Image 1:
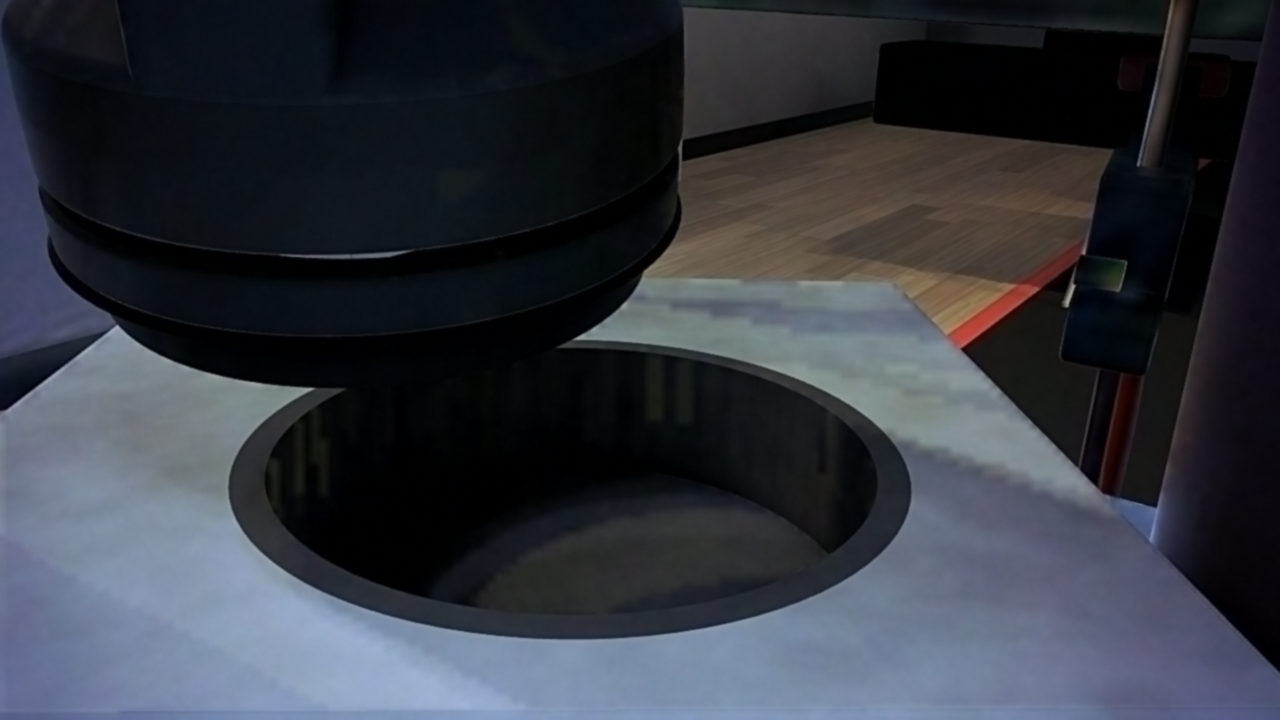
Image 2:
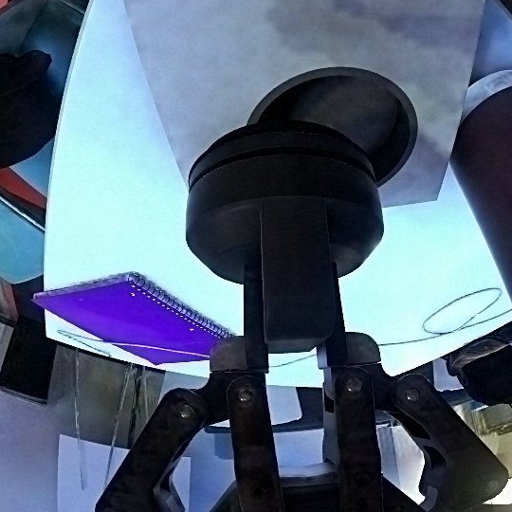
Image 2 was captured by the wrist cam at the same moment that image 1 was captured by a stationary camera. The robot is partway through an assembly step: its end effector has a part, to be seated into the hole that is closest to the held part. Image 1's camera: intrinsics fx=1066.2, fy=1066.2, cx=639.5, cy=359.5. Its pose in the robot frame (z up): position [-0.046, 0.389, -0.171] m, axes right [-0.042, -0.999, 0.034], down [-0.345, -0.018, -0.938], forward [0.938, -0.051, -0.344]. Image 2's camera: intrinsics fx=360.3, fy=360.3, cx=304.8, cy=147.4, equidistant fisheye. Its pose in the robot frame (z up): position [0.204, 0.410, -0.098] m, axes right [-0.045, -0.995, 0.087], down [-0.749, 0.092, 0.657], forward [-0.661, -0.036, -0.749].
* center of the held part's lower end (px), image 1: [386, 247]
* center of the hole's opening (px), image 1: [576, 446]
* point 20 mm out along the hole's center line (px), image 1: [579, 305]
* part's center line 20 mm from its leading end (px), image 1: [372, 100]
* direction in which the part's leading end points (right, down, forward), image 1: [-0.03, 0.85, 0.52]
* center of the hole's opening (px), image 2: [332, 145]
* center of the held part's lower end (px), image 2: [281, 174]
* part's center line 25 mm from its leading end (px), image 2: [284, 227]
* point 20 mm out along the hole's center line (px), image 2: [339, 174]
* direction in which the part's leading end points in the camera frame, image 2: [-0.09, -0.79, 0.61]
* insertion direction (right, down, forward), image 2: [-0.09, -0.66, 0.75]
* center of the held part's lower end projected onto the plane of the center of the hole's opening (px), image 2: [279, 137]
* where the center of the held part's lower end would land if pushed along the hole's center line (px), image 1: [395, 419]
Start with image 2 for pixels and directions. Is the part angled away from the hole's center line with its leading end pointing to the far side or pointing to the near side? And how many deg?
11.1 degrees to the near side
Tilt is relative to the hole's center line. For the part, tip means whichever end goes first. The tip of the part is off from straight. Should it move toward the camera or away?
away
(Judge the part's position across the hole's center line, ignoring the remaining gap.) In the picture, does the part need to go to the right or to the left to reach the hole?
It needs to go to the right.
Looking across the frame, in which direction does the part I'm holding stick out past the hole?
To the left.
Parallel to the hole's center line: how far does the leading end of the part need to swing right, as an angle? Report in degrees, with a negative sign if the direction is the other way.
-1.1
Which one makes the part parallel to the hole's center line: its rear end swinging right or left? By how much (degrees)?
1.1 degrees right
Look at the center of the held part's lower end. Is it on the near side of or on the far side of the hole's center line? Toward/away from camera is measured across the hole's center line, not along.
near side
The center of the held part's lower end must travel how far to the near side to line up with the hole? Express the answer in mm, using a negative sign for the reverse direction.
-10
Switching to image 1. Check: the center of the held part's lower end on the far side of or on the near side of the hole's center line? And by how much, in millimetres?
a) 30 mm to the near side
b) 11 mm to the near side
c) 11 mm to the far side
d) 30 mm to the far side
c
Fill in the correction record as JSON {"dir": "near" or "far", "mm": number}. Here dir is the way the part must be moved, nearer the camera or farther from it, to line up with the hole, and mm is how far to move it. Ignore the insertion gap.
{"dir": "near", "mm": 11}
